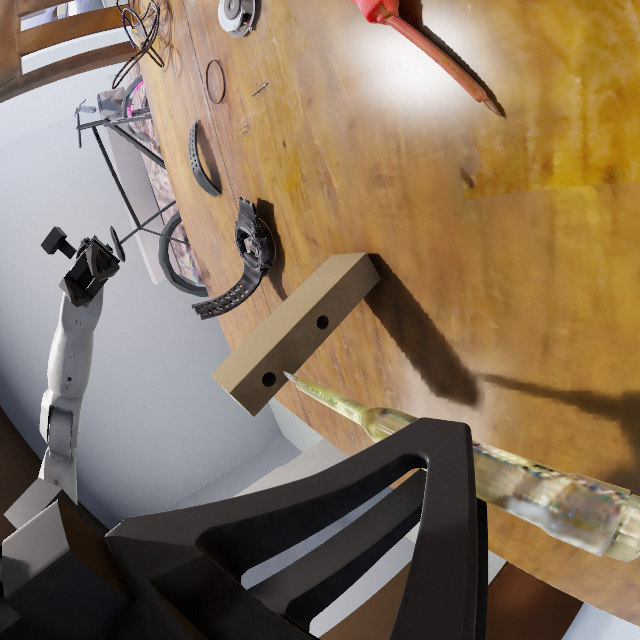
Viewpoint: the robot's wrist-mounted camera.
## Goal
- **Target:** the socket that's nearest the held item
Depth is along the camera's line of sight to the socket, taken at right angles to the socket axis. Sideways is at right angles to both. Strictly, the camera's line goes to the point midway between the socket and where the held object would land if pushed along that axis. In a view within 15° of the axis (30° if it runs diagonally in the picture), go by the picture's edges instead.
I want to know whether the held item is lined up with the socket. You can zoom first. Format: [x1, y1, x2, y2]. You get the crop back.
[220, 310, 320, 410]
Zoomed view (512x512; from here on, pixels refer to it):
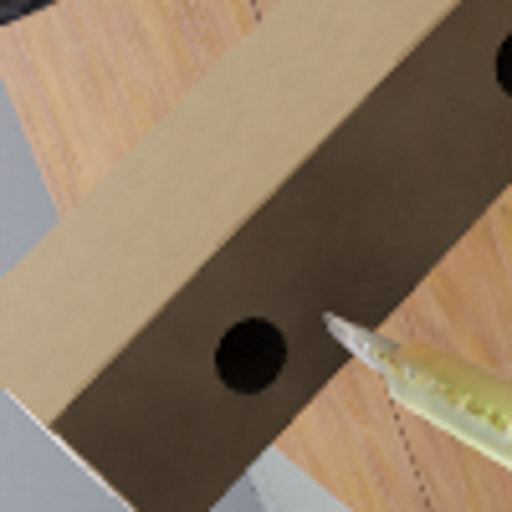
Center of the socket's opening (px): (251, 356)
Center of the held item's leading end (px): (330, 325)
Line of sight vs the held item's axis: 32 deg
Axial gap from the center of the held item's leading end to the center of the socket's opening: 3.2 mm
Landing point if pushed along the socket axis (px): (314, 317)
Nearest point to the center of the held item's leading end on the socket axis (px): (266, 365)
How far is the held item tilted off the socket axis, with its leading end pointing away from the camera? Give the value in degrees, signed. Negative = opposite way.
0
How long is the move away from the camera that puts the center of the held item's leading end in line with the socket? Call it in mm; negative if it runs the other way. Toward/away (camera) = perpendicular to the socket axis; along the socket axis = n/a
-3.9
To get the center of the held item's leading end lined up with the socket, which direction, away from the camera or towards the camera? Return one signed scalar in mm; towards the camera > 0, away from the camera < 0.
3.9
